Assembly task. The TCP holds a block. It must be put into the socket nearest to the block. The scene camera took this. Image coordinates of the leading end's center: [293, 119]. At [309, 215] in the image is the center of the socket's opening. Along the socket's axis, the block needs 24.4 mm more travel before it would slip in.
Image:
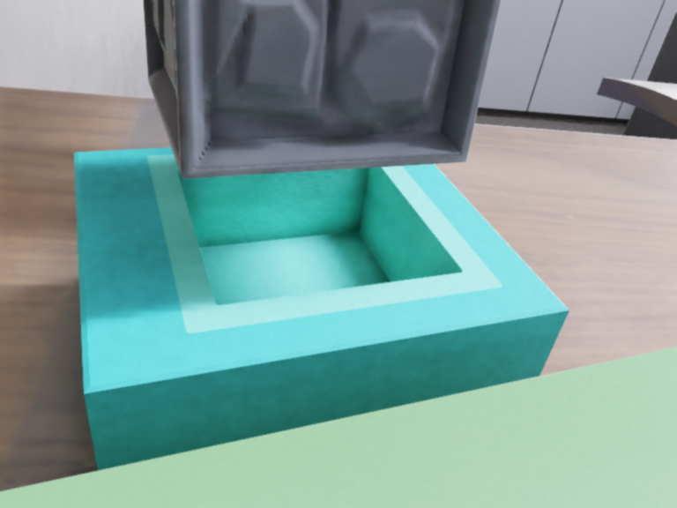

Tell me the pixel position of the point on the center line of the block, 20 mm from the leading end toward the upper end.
[299, 20]
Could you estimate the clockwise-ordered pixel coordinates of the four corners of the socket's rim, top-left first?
[175, 166], [371, 154], [463, 272], [216, 305]
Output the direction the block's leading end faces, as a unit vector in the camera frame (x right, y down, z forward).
[-0.09, 0.85, 0.51]
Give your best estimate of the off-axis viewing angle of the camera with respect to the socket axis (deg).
57°
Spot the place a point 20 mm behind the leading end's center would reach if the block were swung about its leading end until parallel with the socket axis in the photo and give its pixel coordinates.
[301, 22]
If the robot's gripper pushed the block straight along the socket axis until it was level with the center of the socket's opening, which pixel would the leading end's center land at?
[285, 216]
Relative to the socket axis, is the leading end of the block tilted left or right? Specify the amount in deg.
Right, 2°
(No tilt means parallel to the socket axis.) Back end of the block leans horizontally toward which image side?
Left
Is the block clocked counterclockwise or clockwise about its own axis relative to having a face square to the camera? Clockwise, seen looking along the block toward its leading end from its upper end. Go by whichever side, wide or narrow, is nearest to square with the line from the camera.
Counterclockwise
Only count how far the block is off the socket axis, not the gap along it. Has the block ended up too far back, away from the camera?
No
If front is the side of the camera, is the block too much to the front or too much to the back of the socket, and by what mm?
Too much to the front, 1.5 mm.
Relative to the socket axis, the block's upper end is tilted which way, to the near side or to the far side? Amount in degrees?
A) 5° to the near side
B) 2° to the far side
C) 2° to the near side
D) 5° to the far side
D
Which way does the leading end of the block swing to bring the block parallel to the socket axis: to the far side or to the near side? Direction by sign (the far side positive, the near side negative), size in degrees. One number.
5
